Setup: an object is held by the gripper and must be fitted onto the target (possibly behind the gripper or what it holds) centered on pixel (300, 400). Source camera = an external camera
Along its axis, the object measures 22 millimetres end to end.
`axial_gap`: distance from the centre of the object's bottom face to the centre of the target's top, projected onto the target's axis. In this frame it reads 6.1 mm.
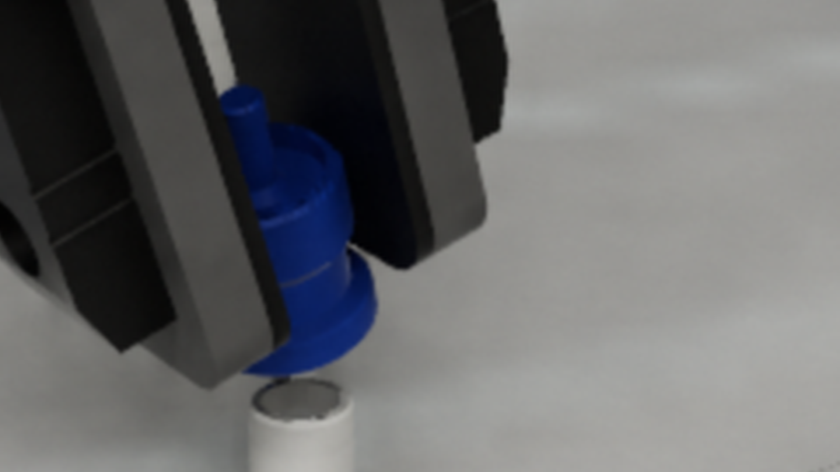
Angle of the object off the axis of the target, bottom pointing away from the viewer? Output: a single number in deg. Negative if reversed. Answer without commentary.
15
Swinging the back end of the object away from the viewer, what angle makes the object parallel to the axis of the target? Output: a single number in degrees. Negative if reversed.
15
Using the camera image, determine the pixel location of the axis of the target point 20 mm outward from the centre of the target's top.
(296, 164)
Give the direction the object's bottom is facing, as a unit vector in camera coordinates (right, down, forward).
[0.19, 0.77, 0.61]
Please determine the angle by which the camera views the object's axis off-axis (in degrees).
51
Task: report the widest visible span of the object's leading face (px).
181
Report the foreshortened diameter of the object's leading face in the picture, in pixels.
114
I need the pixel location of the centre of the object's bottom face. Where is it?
(289, 319)
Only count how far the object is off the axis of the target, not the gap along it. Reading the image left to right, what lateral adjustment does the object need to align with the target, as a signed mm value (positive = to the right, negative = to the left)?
+0.8 mm
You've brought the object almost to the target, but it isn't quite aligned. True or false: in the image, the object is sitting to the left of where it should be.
True
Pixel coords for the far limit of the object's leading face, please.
(284, 264)
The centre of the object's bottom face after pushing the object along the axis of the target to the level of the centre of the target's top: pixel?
(290, 389)
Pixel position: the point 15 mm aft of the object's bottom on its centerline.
(255, 168)
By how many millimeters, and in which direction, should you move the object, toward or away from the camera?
2.0 mm toward the camera
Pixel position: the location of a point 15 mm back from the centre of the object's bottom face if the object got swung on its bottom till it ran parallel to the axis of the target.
(285, 141)
